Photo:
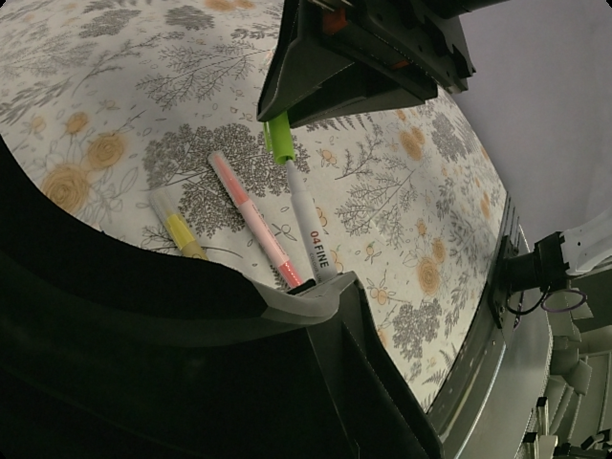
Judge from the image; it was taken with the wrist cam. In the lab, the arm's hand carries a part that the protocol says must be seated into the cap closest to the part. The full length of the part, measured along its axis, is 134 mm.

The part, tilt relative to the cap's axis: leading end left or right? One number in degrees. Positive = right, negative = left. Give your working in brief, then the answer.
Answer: Leading end at (287, 156)
50 mm back along its center line: (317, 248)
If it were straight, that would be at (304, 252)
The difference has a component of 13.0 px right
At about 2.24 px/mm, that's 13.0 / 2.24 = 5.8 mm
Its rear end leans asin(5.8 / 50) = 7° that way, so its leading end points left
Answer: -7
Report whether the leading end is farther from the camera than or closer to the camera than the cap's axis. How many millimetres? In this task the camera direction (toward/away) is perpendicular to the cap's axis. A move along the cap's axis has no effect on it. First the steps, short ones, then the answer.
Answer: Leading end at (287, 156), cap at (284, 159)
Gap along the axis ≈ 0.5 mm
Pushed straight in, it lands at (287, 155)
Its miss has a component of 4.1 px closer to the camera
Scale that way ≈ 0.94 px/mm
Offset = 4.1 / 0.94 = 4.4 mm
Answer: Closer, 4.4 mm
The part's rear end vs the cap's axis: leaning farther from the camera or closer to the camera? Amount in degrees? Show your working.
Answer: If it were straight, the part would be seen about 60° from end-on
It's seen about 57° from end-on
Its rear end leans 60 - 57 = 3° closer to the camera, so its leading end points farther from the camera
Answer: Closer, 3°
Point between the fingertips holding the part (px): (321, 276)
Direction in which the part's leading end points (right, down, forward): [-0.29, -0.91, 0.28]
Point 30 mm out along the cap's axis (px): (294, 213)
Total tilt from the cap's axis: 8°
